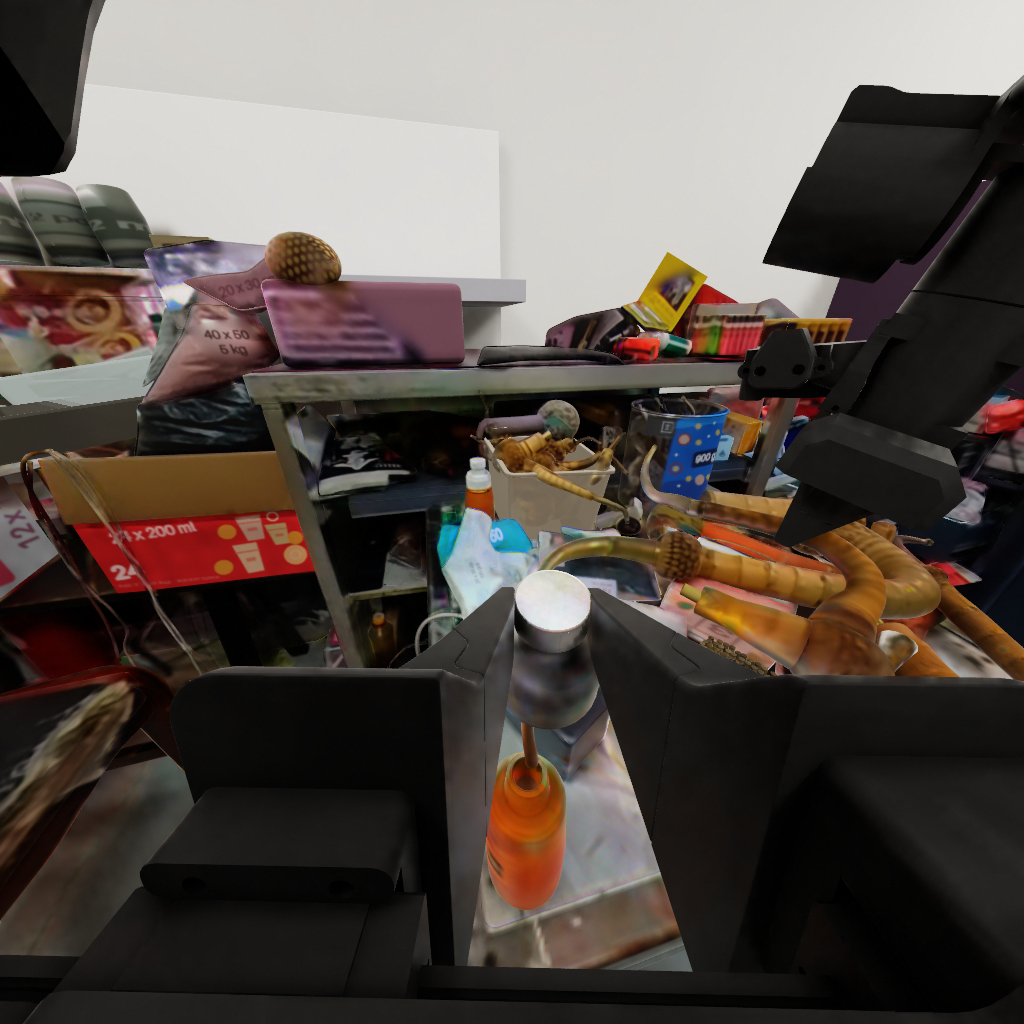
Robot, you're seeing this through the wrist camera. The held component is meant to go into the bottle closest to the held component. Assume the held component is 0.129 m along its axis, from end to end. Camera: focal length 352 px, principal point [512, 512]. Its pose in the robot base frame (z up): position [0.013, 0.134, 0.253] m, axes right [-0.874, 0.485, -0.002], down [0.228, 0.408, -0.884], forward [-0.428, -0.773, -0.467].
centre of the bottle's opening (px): [527, 773]
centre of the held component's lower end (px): [531, 761]
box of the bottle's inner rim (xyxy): [512, 757, 542, 790]
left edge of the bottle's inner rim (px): [512, 771]
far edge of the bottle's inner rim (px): [528, 757]
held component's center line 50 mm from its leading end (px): [535, 717]
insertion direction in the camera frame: [0.00, 0.88, 0.47]
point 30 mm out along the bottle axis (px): [528, 738]
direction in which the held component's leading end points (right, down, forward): [0.00, 0.80, 0.60]
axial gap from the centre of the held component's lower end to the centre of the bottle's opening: 1.2 mm
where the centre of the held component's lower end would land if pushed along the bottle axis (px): [531, 762]
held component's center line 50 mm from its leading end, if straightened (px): [534, 698]
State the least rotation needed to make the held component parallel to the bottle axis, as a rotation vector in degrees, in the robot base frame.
[8, -4, 0]
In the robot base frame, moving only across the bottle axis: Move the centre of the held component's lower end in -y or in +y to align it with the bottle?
+y
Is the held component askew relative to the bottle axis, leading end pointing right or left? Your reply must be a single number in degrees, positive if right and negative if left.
-1.0
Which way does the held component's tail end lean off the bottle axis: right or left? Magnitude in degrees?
right, 1.0 degrees
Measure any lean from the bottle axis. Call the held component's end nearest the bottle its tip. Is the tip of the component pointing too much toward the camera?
No
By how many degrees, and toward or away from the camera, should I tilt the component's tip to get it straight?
9.1 degrees, toward the camera.
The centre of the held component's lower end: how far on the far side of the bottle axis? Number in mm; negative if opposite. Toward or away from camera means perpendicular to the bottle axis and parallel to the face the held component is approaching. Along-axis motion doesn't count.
5.0
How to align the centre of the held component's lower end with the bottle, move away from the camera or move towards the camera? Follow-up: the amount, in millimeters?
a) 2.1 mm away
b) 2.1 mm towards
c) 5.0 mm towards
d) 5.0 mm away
c
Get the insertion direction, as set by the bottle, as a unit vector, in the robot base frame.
[0.00, 0.00, -1.00]
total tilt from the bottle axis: 9.1 degrees
